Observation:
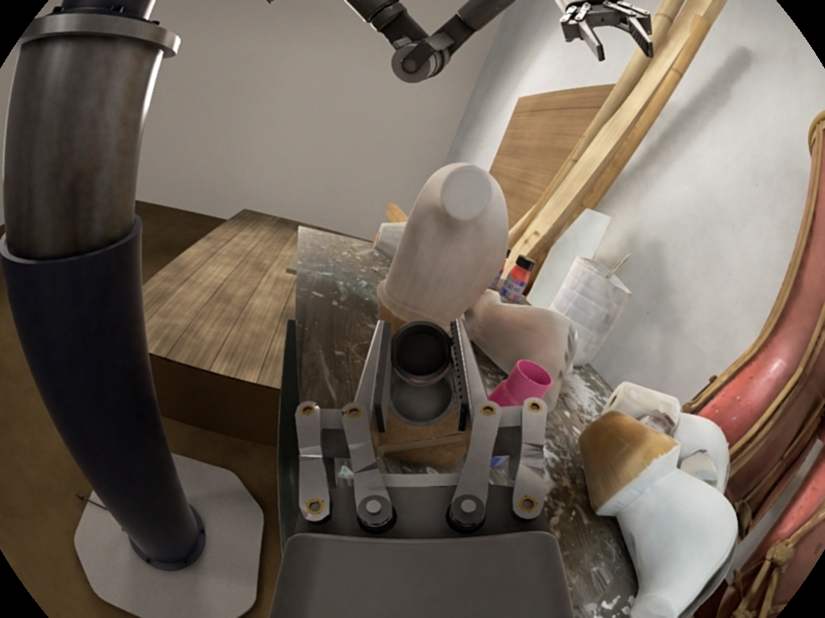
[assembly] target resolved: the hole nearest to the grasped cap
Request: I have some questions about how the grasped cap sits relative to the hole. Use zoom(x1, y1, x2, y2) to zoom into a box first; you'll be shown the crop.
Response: zoom(320, 280, 480, 440)
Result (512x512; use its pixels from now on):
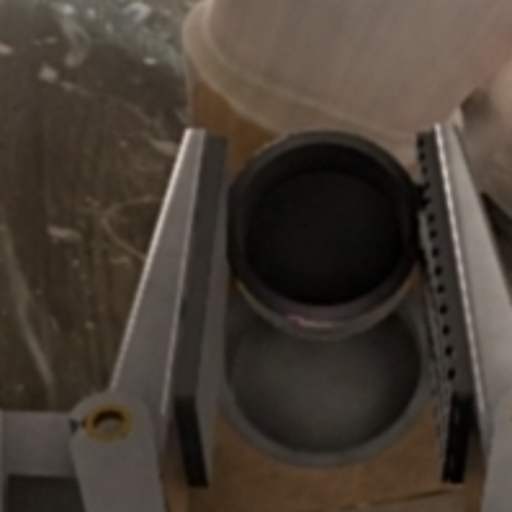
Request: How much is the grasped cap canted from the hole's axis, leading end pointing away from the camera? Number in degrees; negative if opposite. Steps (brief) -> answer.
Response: If it were straight, the grasped cap would be seen about 24° from end-on
It's seen about 16° from end-on
Its tail end leans 24 - 16 = 8° towards the camera, so its leading end points away from the camera
=> 8
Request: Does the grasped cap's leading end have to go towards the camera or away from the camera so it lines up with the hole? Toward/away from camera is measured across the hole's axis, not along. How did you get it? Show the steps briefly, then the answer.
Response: Leading end at (324, 250), hole at (322, 356)
Gap along the axis ≈ 8.0 mm
Pushed straight in, it lands at (326, 266)
Its miss has a component of 87.8 px away from the camera
Scale that way ≈ 4.81 px/mm
Offset = 87.8 / 4.81 = 18.3 mm
=> towards
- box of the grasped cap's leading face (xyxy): [233, 164, 415, 339]
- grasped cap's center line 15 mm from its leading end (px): (322, 226)
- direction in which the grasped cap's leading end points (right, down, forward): [0.04, 0.42, 0.91]
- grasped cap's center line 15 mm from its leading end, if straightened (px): (318, 215)
